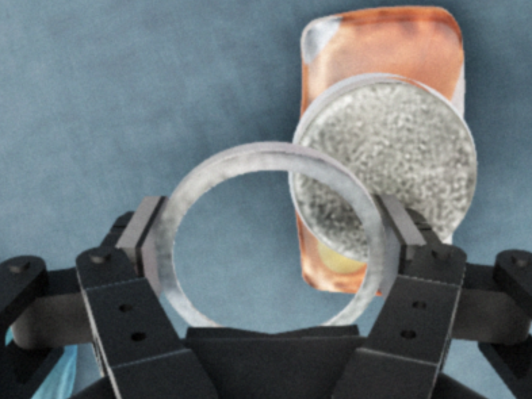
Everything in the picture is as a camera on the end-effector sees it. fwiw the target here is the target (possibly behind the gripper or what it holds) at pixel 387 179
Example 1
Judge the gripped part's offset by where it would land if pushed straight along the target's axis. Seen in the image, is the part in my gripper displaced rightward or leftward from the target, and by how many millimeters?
Leftward, 35 mm
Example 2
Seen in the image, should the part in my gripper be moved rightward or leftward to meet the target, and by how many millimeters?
Rightward, 35 mm
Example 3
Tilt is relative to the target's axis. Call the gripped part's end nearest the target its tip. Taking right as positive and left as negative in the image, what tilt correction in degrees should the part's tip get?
5°
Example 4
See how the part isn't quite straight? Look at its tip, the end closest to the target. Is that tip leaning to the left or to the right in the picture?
Left
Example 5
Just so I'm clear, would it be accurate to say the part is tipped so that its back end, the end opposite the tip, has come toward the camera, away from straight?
No
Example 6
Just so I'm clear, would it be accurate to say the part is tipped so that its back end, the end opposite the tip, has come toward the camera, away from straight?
No
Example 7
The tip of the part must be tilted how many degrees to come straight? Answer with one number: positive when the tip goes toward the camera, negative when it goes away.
-6°
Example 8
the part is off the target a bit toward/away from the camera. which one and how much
away, 13 mm
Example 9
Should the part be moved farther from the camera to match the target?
No
